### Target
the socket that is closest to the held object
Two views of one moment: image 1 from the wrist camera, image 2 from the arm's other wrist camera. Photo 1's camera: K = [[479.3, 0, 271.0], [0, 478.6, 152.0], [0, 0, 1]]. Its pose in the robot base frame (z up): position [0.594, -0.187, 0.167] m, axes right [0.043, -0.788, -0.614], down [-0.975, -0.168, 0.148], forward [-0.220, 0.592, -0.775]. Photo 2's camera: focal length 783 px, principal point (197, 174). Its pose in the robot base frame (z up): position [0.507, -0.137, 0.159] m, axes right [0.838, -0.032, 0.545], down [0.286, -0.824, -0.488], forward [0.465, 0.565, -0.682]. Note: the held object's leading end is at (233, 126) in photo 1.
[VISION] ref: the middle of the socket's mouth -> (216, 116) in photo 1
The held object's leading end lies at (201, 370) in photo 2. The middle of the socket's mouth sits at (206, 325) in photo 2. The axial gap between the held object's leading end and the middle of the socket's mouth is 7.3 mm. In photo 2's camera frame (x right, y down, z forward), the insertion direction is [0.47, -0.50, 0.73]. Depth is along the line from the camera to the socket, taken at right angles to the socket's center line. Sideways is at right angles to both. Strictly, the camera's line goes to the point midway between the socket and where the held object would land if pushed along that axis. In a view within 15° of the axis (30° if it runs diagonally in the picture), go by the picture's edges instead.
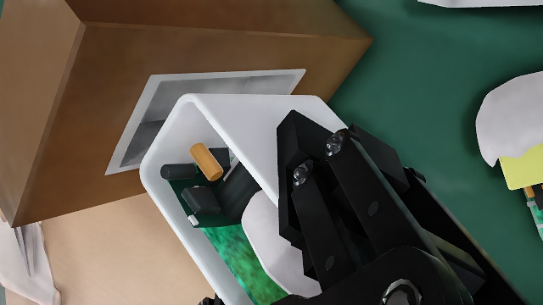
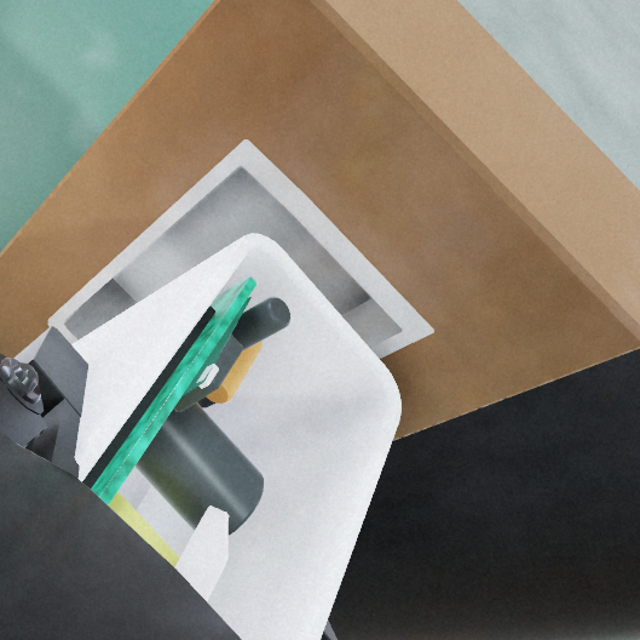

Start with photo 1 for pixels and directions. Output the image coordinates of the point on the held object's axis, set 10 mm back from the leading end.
(253, 150)
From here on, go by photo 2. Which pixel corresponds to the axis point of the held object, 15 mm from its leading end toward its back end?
(151, 445)
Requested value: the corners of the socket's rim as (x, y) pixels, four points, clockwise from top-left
(61, 323), (242, 163), (405, 329), (181, 443)
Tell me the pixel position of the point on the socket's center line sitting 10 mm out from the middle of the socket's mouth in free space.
(175, 369)
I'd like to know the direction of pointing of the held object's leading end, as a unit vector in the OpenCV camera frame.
[0.45, -0.49, 0.75]
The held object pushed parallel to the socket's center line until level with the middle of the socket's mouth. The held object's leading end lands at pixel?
(223, 338)
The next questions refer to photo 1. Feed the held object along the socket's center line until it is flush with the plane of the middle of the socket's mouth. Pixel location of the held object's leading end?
(219, 109)
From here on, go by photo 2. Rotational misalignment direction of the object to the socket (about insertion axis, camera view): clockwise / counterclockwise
clockwise
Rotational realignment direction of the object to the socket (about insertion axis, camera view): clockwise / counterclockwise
counterclockwise
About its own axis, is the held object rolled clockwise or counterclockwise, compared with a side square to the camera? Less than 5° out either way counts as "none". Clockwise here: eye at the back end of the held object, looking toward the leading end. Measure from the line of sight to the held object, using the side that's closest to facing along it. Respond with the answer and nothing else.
clockwise
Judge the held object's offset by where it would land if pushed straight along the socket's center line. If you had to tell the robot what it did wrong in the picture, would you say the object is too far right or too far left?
I'd say it's too far right.
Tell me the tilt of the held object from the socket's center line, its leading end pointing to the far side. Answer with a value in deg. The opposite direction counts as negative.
1
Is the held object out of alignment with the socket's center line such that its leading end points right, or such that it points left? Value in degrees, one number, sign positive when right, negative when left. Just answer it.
0
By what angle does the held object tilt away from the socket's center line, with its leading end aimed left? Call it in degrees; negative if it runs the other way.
0
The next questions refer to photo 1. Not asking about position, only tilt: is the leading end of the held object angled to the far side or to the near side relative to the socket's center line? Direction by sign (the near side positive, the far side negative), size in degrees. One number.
-1
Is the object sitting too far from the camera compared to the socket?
No
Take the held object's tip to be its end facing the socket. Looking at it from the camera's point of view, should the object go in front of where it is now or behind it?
behind
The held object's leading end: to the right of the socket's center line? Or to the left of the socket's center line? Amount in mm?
2.0 mm right
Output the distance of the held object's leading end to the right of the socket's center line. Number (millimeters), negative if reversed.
2.0
